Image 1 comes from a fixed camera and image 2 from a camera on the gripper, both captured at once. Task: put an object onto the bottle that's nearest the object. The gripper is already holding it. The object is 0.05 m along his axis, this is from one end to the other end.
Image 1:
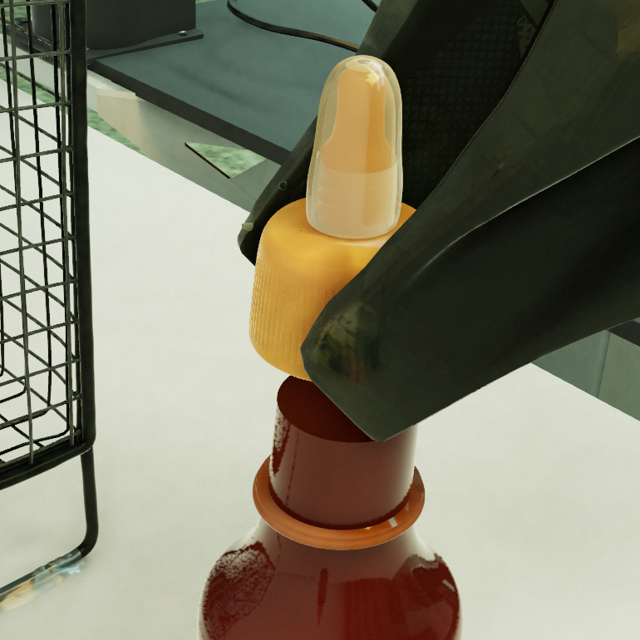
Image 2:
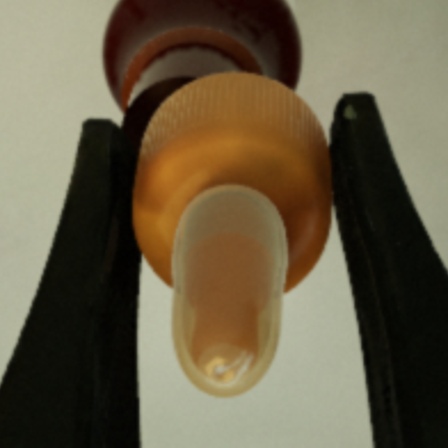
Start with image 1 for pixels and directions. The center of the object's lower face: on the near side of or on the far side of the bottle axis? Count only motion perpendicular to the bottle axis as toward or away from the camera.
far side
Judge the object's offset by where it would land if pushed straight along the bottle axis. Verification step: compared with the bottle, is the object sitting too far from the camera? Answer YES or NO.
YES
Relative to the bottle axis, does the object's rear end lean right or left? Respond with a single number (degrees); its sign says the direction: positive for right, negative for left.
0
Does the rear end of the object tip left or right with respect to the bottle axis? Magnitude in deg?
0°
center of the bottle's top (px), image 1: [349, 399]
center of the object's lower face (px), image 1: [343, 336]
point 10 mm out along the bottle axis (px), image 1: [352, 349]
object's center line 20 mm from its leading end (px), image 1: [351, 233]
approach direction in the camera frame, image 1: [-0.10, 0.87, 0.48]
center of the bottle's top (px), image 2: [186, 139]
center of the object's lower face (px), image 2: [235, 159]
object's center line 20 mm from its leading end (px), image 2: [232, 221]
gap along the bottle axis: 0.0069 m
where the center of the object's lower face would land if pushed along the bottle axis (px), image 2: [236, 142]
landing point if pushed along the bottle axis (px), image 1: [341, 370]
